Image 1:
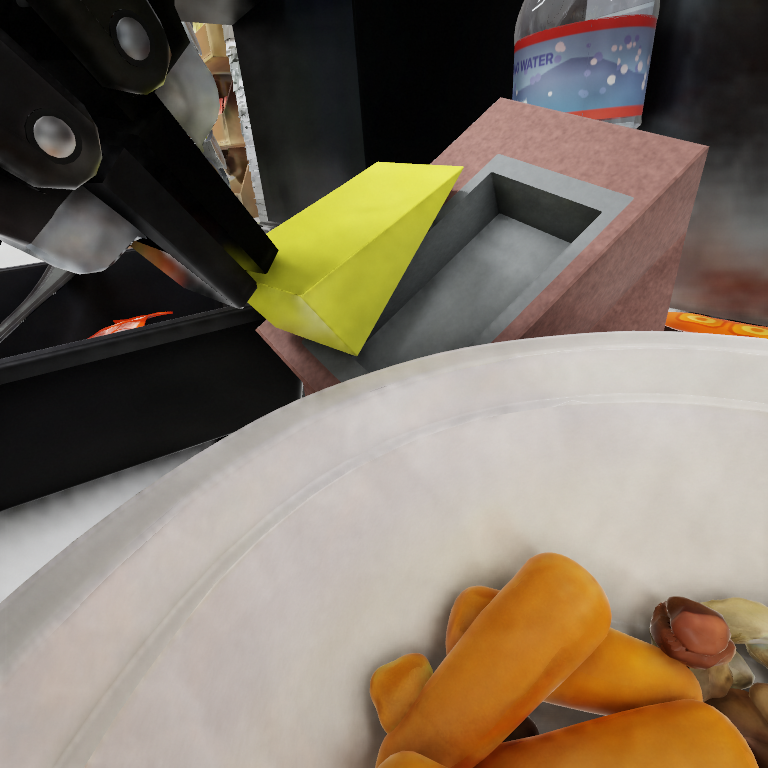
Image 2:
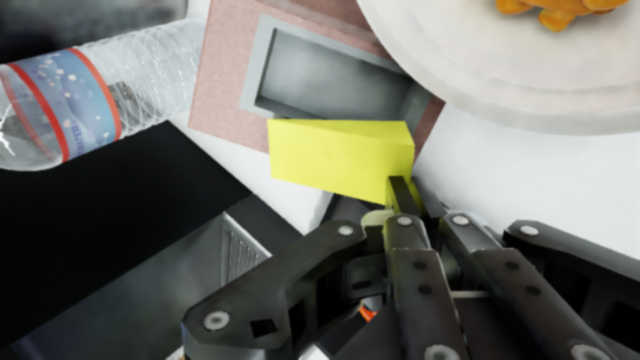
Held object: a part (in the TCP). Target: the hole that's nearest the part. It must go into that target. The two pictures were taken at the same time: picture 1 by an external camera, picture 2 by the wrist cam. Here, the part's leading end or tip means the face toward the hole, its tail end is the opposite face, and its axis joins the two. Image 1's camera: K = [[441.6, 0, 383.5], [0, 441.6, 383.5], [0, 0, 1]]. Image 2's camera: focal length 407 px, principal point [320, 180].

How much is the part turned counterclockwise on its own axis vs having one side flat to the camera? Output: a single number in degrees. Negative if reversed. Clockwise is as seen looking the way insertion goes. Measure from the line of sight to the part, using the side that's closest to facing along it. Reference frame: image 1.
35

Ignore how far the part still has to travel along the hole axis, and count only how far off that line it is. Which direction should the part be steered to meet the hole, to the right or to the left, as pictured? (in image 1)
It should be steered to the right.

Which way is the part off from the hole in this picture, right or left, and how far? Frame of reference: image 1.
Left, 17.3 mm

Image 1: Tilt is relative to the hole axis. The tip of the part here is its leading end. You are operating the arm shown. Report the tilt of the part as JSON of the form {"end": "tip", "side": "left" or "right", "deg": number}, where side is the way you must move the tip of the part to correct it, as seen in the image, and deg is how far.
{"end": "tip", "side": "left", "deg": 2}

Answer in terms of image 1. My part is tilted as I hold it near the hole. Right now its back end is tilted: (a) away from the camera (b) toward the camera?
b

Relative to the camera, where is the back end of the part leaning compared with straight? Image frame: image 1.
Toward the camera

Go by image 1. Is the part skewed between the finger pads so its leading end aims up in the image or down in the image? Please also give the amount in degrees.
Down, 1°

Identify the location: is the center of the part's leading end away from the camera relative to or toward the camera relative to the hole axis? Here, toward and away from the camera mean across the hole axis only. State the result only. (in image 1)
Away

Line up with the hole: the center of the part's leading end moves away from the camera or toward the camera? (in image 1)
Toward

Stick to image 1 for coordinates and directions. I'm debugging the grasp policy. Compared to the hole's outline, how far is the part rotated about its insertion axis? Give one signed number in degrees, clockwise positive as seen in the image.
-18°

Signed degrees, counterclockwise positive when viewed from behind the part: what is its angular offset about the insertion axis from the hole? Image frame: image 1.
+18
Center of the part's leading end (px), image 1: [368, 248]
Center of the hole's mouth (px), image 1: [453, 276]
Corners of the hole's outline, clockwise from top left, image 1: [324, 332], [491, 170], [602, 211], [406, 407]
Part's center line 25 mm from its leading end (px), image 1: [324, 177]
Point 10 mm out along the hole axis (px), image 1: [444, 248]
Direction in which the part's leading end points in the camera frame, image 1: [0.38, 0.40, 0.83]
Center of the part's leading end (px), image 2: [335, 150]
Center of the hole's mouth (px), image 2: [335, 94]
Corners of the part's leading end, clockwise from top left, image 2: [267, 118], [405, 120], [398, 180], [270, 177]
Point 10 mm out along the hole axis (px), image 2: [334, 101]
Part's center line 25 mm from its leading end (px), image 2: [336, 176]
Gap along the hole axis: 5.9 mm
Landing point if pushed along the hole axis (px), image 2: [335, 145]
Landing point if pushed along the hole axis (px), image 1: [376, 263]
